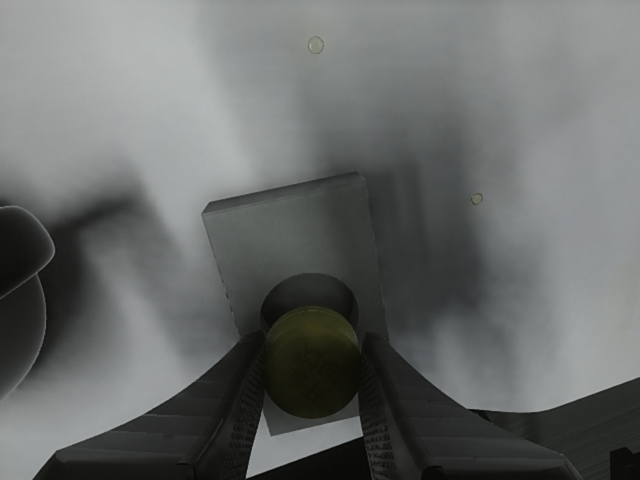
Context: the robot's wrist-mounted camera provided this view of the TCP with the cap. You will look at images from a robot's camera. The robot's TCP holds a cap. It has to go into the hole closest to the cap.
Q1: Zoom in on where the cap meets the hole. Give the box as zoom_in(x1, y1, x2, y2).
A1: zoom_in(180, 190, 380, 390)
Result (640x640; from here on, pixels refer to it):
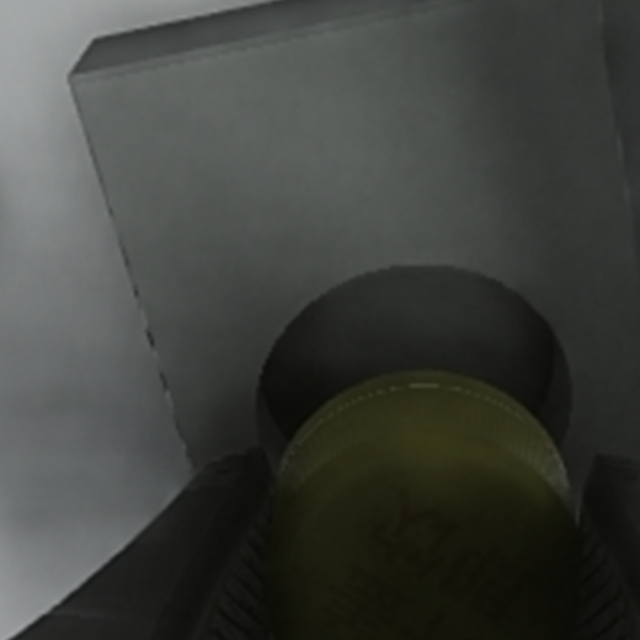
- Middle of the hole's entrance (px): (415, 409)
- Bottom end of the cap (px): (421, 510)
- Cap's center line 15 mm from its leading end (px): (424, 584)
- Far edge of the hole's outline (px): (434, 539)
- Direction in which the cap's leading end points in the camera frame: [-0.04, -0.18, 0.98]
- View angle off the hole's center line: 32°
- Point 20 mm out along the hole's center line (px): (433, 523)
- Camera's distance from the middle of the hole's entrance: 13.4 cm
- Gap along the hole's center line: 7 mm
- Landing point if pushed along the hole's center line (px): (416, 473)
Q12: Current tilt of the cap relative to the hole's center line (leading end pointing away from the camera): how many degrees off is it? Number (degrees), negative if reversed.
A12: 10
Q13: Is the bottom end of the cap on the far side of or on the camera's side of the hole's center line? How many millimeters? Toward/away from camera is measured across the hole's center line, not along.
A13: Far side, 8 mm
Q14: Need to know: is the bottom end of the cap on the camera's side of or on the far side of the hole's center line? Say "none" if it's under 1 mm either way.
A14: Far side
